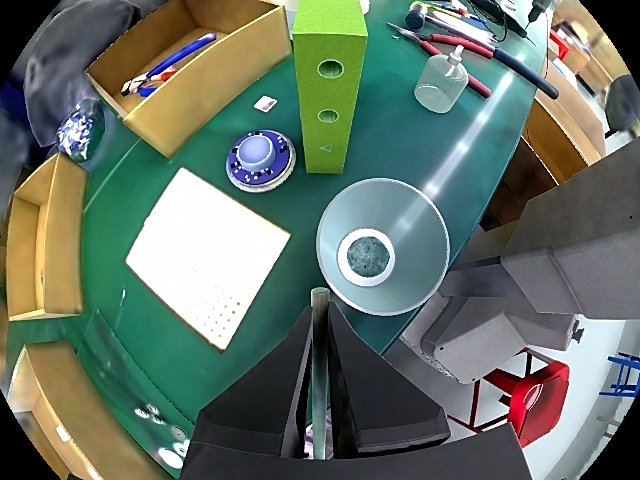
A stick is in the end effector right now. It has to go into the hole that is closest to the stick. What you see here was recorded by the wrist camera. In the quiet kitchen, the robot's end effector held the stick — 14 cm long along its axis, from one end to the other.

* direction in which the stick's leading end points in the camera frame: [0.01, -0.99, -0.14]
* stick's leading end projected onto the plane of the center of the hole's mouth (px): (324, 115)
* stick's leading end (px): (320, 289)
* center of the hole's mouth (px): (328, 116)
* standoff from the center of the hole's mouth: 95 mm

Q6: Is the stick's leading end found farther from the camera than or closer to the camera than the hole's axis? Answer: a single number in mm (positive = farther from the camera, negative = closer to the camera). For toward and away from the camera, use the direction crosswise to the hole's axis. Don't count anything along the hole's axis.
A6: 0

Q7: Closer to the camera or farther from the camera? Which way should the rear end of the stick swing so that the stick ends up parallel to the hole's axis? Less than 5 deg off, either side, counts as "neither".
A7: closer

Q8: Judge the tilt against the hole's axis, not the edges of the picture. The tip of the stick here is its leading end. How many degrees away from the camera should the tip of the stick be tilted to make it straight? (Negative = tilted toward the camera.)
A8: 19°
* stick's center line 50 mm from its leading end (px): (319, 376)
